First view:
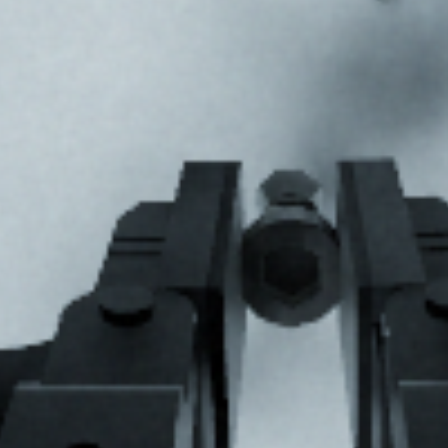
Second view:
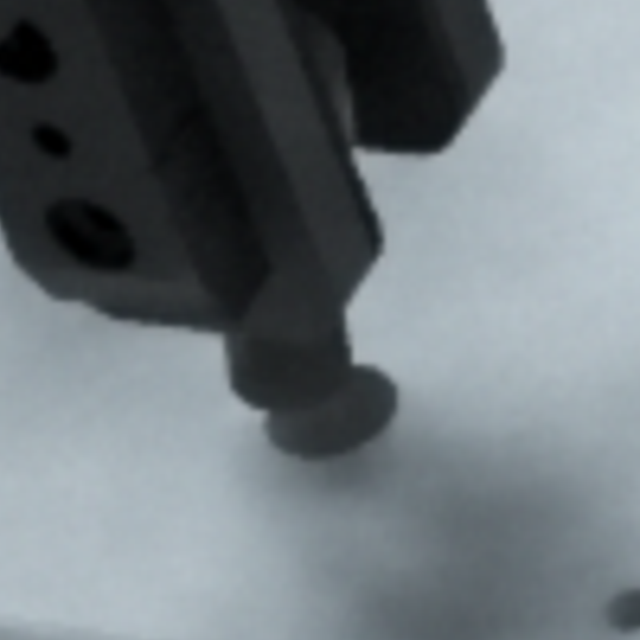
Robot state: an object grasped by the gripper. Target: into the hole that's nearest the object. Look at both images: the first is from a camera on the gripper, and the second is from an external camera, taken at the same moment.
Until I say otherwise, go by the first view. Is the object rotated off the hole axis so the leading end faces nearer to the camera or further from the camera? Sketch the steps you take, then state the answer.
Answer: If it were straight, the object would be seen about 22° from end-on
It's seen about 12° from end-on
Its tail end leans 22 - 12 = 10° nearer to the camera, so its leading end points further from the camera
So: further
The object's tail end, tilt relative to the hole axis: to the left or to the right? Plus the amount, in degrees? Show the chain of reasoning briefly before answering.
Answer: Leading end at (291, 223)
20 mm back along its center line: (291, 257)
If it were straight, that would be at (291, 284)
The difference has a component of 0.2 px to the left
At about 8.38 px/mm, that's 0.2 / 8.38 = 0.0 mm
Its tail end leans asin(0.0 / 20) = 0° that way
So: 0°
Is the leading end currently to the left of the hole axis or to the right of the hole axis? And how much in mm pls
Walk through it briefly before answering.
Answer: Leading end at (291, 223), hole at (289, 200)
Gap along the axis ≈ 3.3 mm
Pushed straight in, it lands at (291, 214)
Its miss has a component of 1.9 px to the right
Scale that way ≈ 7.36 px/mm
Offset = 1.9 / 7.36 = 0.3 mm
So: right, 0.3 mm
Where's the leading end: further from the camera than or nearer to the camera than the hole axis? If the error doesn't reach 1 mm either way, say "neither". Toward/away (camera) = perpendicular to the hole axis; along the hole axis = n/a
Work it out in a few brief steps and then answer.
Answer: The first view: leading end at (291, 223), hole at (289, 200)
The second view: leading end at (291, 371), hole at (331, 410)
Let g be the gap along the axis, d the offset away from the first view's camera, and s the offset to the right in the first view
s ≈ 0.3 mm
In the first view it looks 3.0 mm out along the axis: 0.36 g + 0.93 d = 3.0
In the second view it looks 3.2 mm out along the axis: 0.77 g + 0.42 d - 0.48 s = 3.2
Solving: g = 3.3 mm, d = 2.0 mm
So: further
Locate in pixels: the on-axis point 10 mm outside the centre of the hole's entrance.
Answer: (289, 228)
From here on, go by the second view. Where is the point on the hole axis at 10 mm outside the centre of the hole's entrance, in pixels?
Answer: (291, 298)
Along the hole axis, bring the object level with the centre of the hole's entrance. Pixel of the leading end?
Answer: (304, 408)
